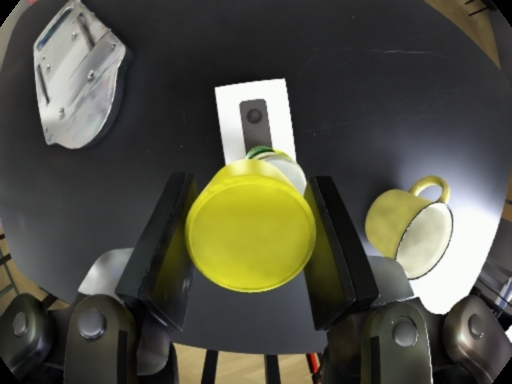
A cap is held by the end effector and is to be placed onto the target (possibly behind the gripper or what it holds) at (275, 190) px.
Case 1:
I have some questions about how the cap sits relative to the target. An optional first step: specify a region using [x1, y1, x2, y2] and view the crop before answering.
[170, 110, 370, 310]
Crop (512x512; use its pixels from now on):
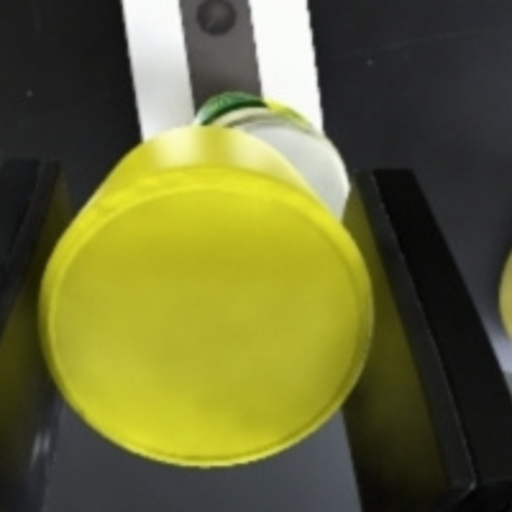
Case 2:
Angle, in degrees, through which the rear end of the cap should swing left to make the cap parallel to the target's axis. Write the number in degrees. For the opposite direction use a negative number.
0.7
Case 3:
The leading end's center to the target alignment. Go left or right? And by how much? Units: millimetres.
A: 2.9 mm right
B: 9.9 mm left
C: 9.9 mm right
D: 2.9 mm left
C
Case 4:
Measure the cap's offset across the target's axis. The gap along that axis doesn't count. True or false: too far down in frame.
True
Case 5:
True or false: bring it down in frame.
False
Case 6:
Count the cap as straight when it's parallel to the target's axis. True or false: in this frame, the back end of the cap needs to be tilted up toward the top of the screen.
True
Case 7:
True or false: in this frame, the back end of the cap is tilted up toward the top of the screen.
False
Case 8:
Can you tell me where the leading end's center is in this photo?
[204, 237]
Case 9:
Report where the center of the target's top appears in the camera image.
[270, 205]
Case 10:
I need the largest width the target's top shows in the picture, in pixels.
164 px
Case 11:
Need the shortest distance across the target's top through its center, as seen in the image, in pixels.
156 px
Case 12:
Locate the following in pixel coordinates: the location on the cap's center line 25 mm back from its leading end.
[206, 320]
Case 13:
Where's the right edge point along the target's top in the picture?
[351, 205]
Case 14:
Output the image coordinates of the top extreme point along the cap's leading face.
[203, 124]
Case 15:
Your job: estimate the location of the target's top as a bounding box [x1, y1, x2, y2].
[187, 122, 351, 283]
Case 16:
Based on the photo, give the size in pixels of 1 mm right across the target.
6.6
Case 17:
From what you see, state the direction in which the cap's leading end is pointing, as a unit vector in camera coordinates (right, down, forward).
[-0.04, -0.26, 0.97]
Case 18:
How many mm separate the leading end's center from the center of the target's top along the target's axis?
Can't tell exactly when looking along the axis: roughly 7 to 18 mm. A look from the side would help.
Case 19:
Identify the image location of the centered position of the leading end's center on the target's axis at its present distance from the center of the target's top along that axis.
[277, 219]
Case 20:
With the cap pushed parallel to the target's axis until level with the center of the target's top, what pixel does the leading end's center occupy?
[204, 221]
